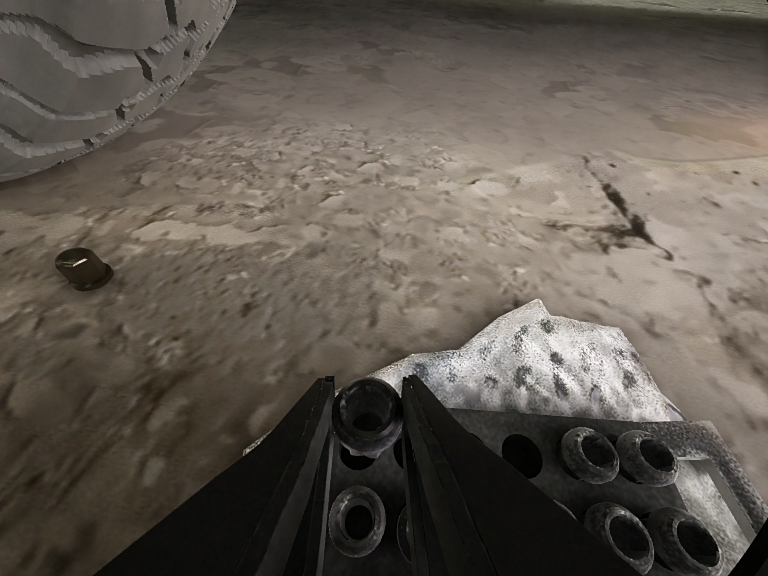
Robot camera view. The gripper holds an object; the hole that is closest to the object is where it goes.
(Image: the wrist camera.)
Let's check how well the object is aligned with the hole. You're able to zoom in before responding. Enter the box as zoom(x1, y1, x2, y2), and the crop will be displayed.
zoom(300, 350, 460, 510)
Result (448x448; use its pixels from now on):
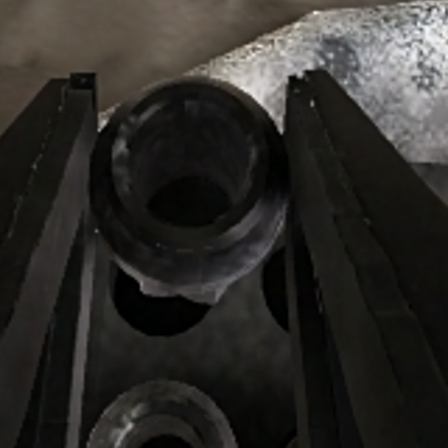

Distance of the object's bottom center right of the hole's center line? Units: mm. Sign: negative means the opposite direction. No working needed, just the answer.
4

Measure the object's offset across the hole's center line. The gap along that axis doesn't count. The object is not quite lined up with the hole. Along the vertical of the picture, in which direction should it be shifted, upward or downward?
Upward

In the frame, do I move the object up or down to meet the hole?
up

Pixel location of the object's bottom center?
(188, 233)

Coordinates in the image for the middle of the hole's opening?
(164, 272)

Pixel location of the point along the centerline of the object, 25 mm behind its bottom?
(190, 168)

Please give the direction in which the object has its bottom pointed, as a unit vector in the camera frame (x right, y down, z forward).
[-0.05, 0.64, 0.76]

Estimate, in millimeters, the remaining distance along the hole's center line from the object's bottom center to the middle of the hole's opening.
Can't tell exactly from nearly end-on: probably 35 to 52 mm. A look from the side would help.

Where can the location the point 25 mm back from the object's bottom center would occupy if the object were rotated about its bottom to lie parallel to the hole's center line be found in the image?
(189, 166)

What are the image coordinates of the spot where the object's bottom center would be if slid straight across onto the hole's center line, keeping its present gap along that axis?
(159, 198)

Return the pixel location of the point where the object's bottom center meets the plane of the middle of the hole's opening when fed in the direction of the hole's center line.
(187, 301)
